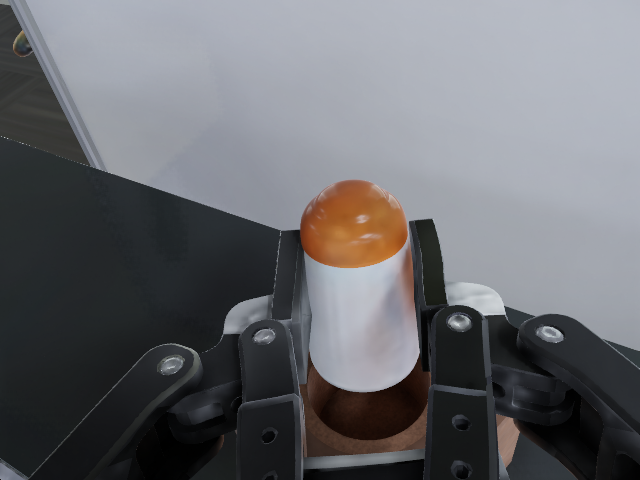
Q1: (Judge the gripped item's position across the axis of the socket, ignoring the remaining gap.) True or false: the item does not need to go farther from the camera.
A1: True

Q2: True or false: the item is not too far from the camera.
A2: False

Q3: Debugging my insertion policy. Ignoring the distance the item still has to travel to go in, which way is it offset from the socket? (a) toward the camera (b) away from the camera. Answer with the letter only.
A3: b

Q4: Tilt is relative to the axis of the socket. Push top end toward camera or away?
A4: toward
